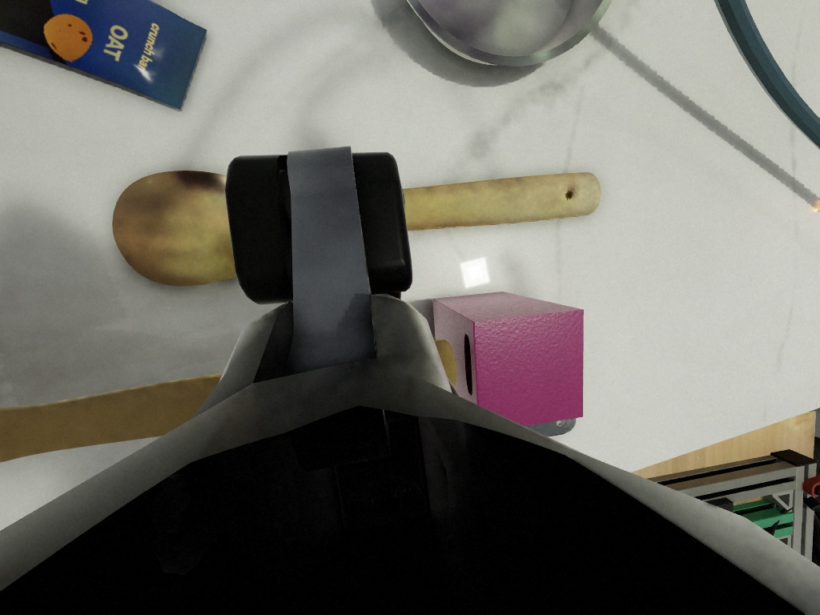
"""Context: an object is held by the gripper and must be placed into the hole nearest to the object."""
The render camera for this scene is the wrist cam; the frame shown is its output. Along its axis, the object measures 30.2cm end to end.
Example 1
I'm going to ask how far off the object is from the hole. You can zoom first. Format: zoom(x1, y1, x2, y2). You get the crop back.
zoom(400, 300, 530, 430)
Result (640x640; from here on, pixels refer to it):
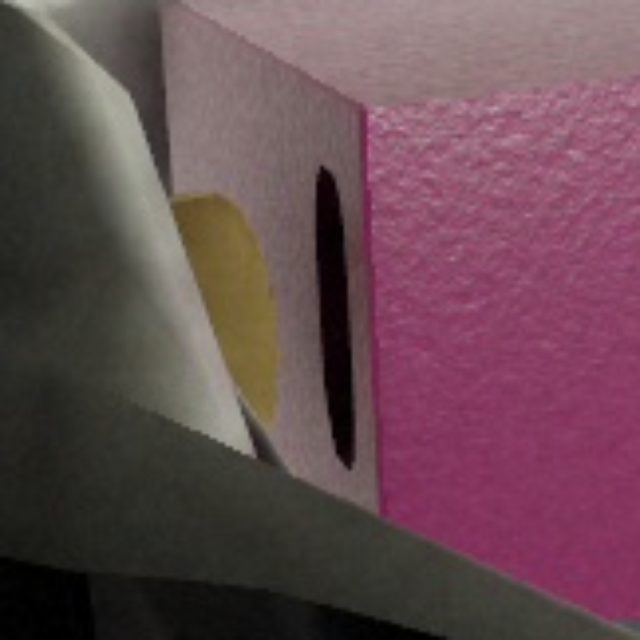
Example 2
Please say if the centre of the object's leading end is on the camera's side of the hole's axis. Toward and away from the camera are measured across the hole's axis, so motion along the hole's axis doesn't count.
No
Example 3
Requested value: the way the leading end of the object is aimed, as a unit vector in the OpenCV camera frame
[0.99, -0.13, 0.09]
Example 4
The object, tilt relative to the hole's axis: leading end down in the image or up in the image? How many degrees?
Up, 1°
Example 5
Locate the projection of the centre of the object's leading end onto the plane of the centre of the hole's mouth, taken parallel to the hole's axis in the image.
(323, 312)
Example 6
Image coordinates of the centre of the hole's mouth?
(334, 317)
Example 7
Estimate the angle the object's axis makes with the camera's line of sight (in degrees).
78°
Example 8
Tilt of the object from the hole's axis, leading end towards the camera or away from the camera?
Towards
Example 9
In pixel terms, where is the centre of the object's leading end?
(269, 319)
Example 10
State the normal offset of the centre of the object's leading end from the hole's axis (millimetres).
3.4 mm
